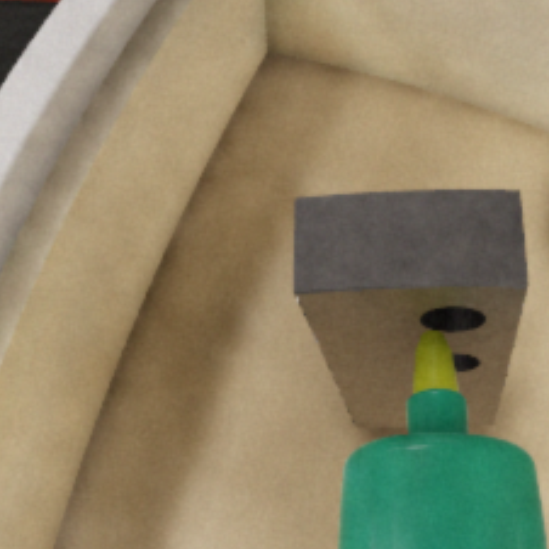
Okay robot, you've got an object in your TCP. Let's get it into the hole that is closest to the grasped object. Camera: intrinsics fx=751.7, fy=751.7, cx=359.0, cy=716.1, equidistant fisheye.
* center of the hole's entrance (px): (452, 319)
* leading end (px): (432, 334)
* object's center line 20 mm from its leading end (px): (436, 412)
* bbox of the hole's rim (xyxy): [419, 306, 486, 331]
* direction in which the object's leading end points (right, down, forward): [-0.03, -1.00, -0.02]
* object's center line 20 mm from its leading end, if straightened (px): (434, 414)
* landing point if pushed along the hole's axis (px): (431, 323)

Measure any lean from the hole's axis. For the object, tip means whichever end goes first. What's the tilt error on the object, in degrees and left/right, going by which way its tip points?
2° left

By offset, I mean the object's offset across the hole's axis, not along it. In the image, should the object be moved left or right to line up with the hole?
Right

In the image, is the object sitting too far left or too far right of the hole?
Left

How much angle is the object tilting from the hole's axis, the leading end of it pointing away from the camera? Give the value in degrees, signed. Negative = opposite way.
5

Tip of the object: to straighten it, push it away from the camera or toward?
Toward
